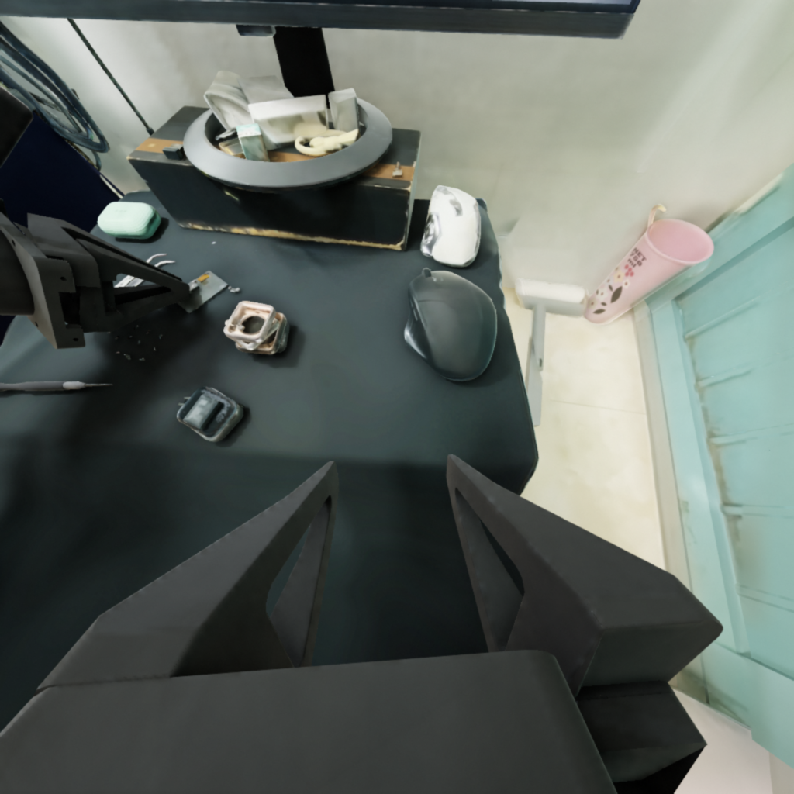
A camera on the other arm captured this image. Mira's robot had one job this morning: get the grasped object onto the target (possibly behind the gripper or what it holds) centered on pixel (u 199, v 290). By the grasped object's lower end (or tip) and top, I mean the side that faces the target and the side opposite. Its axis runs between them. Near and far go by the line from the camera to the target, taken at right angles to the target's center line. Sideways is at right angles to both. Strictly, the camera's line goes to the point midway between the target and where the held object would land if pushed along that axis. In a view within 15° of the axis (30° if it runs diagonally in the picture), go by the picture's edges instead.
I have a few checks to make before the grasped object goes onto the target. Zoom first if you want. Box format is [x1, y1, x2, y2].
[110, 230, 250, 370]
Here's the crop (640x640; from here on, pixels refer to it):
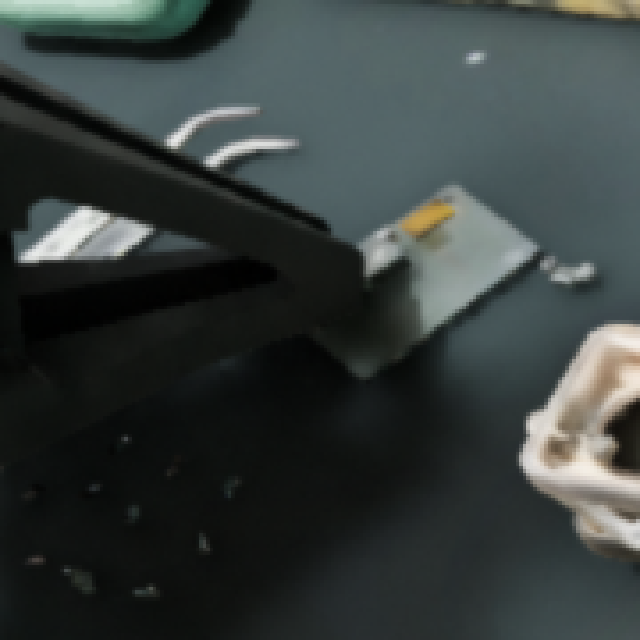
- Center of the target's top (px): [409, 277]
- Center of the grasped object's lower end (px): [347, 287]
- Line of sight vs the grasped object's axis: 55°
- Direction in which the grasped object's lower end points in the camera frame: [-0.02, 0.34, 0.94]
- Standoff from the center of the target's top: 2.0 mm
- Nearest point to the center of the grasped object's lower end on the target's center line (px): [402, 270]
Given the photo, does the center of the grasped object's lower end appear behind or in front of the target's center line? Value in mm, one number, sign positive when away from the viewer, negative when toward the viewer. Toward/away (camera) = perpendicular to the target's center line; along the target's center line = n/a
5.3
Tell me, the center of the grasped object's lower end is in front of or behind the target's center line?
Behind
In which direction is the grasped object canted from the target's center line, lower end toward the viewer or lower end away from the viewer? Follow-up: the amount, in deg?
1° away
